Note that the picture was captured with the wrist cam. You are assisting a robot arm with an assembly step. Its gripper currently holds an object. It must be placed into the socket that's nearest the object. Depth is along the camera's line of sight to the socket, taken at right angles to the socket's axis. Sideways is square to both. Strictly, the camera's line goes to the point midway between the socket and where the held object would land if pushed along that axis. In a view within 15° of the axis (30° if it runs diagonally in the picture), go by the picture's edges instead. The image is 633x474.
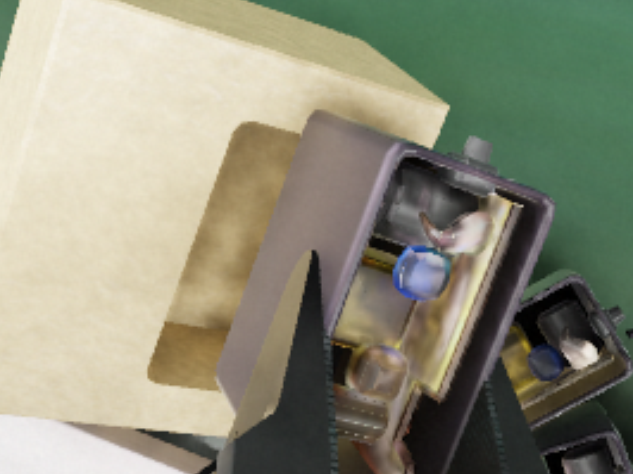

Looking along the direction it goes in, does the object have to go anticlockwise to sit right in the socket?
Yes

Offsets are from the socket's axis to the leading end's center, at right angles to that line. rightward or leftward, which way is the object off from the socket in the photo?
rightward

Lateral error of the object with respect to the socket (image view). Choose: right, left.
Right

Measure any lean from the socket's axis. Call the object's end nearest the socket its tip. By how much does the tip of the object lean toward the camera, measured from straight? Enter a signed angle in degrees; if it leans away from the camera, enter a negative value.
-13°
